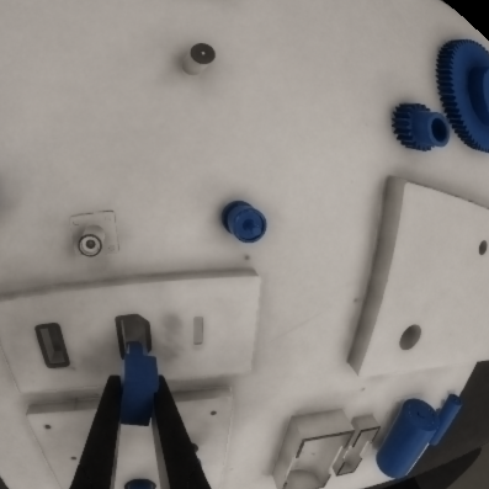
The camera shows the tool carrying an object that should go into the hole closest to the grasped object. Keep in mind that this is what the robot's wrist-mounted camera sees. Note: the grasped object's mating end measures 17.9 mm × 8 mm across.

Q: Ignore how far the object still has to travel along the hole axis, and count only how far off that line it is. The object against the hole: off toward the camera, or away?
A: away
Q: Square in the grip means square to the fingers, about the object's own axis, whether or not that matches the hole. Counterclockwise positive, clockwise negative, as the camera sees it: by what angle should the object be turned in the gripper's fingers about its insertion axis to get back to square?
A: 9°
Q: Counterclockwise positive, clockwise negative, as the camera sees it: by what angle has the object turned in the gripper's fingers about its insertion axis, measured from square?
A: -9°
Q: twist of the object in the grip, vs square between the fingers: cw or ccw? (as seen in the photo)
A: cw
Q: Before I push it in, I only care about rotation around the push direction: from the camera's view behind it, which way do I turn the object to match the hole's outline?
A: Counterclockwise
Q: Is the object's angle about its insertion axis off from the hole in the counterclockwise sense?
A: No.
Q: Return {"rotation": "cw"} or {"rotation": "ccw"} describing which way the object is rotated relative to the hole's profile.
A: {"rotation": "cw"}
